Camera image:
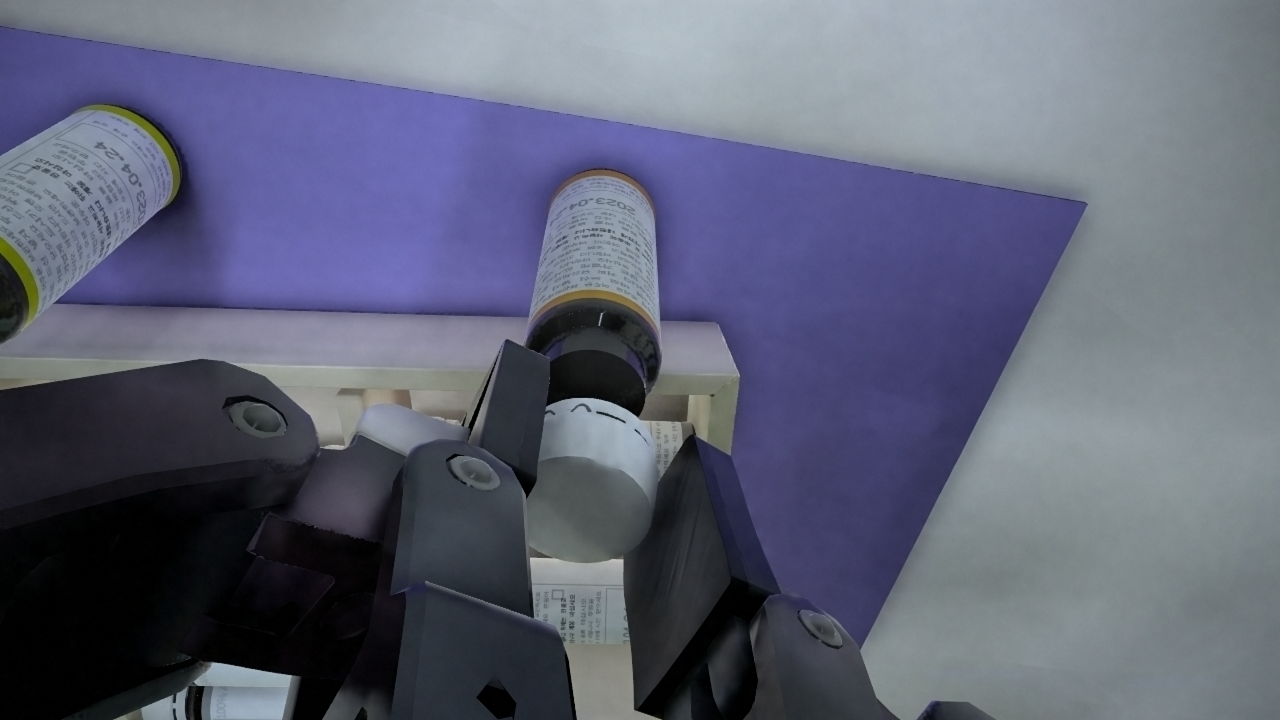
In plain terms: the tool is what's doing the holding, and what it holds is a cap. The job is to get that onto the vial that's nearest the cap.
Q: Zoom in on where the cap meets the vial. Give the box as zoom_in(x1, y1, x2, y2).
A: zoom_in(440, 330, 670, 560)
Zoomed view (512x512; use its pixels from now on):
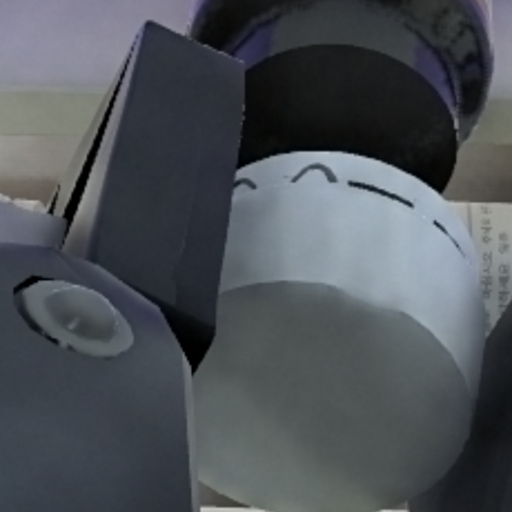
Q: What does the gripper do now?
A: Swing the cap's tail end 4° to the right, pivoting on its leading end. Shift the cap 2.3 mm nearer to the camera. Then guide it straight on.
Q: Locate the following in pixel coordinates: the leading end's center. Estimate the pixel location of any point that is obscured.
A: [330, 268]
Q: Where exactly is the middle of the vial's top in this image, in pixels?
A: [333, 147]
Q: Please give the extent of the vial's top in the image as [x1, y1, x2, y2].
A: [210, 43, 457, 243]
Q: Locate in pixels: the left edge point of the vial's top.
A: [207, 139]
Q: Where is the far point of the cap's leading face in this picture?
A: [324, 376]
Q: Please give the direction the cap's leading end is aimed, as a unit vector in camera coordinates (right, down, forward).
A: [0.06, -0.57, 0.82]
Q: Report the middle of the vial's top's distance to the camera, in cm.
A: 13.7 cm
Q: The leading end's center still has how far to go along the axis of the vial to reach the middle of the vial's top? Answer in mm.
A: 10.9 mm
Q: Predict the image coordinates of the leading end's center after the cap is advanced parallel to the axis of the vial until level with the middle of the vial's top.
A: [336, 172]
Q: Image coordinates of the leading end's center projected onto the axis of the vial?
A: [327, 242]
